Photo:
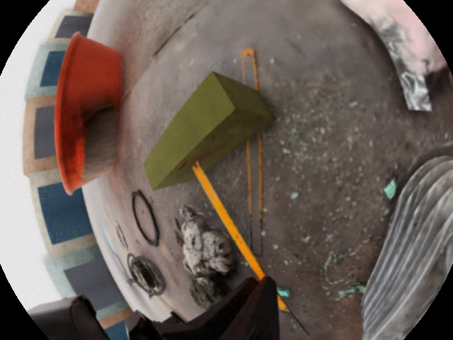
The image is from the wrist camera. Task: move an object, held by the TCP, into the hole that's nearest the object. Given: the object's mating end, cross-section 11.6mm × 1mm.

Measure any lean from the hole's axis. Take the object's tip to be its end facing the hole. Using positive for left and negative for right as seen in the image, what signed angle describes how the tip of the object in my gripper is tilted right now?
5°
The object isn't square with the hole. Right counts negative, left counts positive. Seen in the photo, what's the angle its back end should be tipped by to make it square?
5°
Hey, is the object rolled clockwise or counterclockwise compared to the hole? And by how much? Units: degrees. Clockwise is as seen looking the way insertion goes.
Hard to tell from this view: probably between 3° clockwise and 25° counterclockwise. I'd look again from closer, or from another side.
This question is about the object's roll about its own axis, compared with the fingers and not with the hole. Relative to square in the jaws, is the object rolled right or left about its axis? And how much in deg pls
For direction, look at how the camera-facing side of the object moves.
Hard to tell from this view: probably between 23° left and 6° right. I'd look again from closer, or from another side.
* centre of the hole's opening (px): (183, 165)
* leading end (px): (194, 164)
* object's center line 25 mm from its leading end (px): (212, 195)
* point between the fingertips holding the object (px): (262, 279)
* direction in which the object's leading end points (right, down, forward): [-0.51, -0.85, 0.16]
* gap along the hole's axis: 3 mm
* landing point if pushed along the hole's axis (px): (193, 160)
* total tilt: 5°
